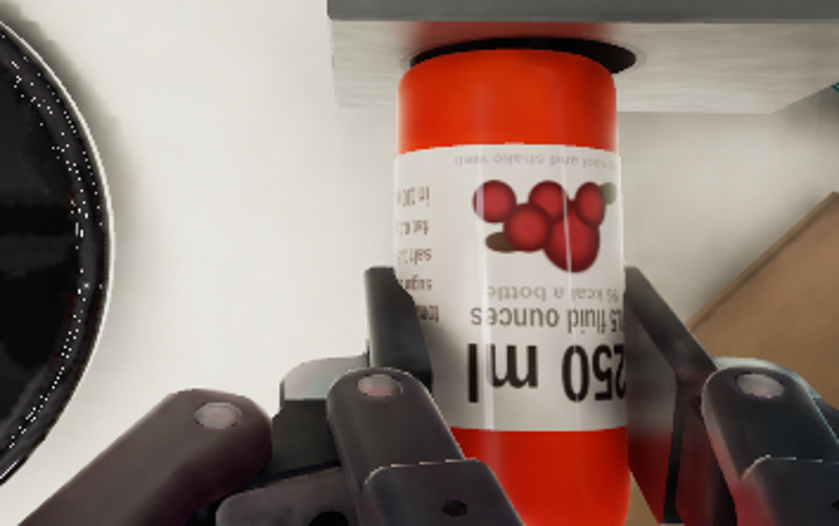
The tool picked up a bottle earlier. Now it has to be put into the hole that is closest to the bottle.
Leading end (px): (503, 68)
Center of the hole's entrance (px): (520, 64)
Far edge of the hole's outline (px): (520, 86)
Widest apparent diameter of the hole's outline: 227 px
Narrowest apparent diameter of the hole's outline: 49 px
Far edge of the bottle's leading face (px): (504, 88)
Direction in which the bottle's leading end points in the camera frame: [0.01, -0.98, 0.18]
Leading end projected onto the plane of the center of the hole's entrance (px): (503, 64)
